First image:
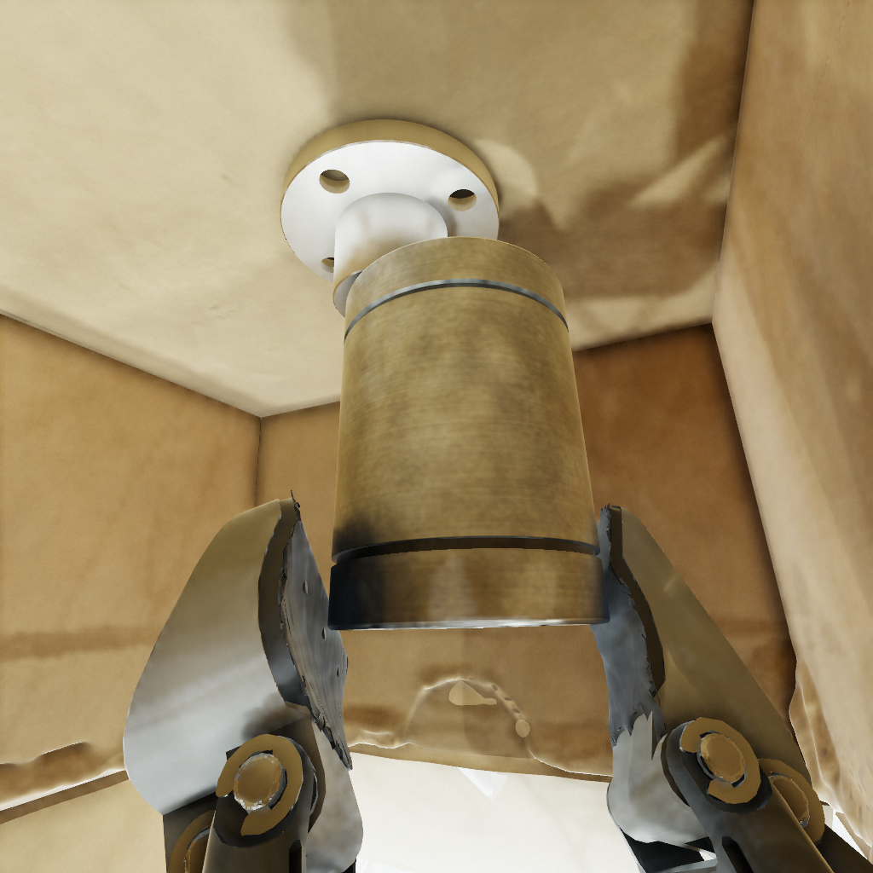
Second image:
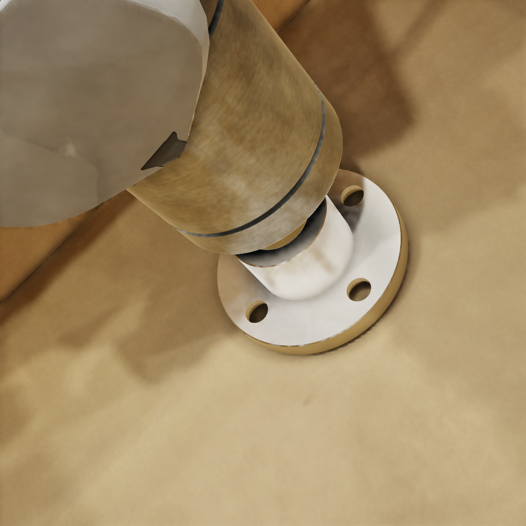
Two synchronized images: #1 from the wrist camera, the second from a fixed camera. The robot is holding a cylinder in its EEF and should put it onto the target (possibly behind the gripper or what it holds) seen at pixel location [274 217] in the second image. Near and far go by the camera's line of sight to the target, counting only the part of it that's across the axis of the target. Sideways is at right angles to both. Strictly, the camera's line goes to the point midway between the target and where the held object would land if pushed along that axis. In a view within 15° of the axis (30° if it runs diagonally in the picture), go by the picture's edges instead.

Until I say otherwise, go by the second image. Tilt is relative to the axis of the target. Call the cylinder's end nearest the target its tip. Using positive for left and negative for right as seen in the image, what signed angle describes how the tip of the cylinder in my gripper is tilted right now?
-4°
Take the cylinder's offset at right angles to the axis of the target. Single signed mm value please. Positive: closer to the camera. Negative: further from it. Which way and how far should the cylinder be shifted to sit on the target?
14.5
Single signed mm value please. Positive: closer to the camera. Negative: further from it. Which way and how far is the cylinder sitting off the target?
-14.5
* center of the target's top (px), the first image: (391, 303)
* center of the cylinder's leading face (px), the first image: (454, 314)
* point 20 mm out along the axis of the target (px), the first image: (391, 378)
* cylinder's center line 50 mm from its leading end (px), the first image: (462, 520)
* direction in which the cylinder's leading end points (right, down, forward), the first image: [-0.02, -0.93, 0.37]
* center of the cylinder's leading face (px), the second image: (254, 167)
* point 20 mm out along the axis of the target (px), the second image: (240, 176)
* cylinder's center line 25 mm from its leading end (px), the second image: (203, 115)
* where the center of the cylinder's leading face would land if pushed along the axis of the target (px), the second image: (260, 175)
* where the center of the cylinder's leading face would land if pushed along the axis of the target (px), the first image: (453, 300)
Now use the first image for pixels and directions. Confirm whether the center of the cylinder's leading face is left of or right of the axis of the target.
right
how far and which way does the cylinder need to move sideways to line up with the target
15.0 mm left
